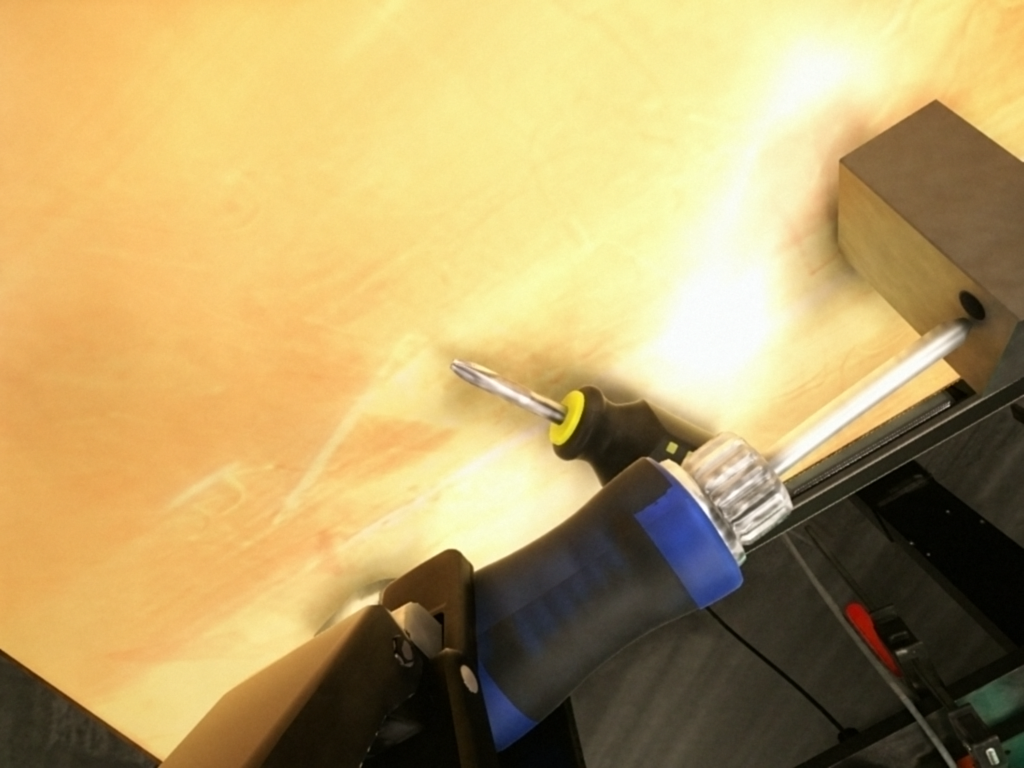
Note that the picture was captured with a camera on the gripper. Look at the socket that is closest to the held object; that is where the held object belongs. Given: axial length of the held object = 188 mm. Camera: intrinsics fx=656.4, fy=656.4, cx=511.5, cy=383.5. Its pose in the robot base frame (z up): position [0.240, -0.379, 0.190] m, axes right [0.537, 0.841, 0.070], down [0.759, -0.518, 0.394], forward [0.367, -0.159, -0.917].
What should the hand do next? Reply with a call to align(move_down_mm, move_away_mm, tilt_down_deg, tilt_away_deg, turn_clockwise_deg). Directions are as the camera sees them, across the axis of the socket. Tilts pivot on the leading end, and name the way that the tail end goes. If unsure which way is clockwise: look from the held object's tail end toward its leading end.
align(-2.5, -6.4, -6, 7, 0)

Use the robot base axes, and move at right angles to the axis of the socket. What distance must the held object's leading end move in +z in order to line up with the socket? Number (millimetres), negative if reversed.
3.7

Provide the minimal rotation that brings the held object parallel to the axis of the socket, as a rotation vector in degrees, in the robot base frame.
[9, 0, 0]

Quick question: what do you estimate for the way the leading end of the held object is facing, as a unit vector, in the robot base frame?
[-0.01, 0.99, -0.16]

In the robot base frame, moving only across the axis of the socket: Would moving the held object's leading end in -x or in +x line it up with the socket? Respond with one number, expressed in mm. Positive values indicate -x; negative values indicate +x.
5.8

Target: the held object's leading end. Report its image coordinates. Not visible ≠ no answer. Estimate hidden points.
x=966, y=322

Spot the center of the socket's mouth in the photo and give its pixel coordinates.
x=972, y=306

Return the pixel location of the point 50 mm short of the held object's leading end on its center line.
x=787, y=448

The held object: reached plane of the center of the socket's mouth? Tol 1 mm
Yes

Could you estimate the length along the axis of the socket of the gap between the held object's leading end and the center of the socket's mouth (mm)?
0.4 mm

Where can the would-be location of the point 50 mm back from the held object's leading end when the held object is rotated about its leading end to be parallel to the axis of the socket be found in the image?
x=769, y=433

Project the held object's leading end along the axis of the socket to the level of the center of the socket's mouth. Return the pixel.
x=968, y=322

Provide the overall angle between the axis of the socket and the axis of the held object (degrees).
9.0 degrees
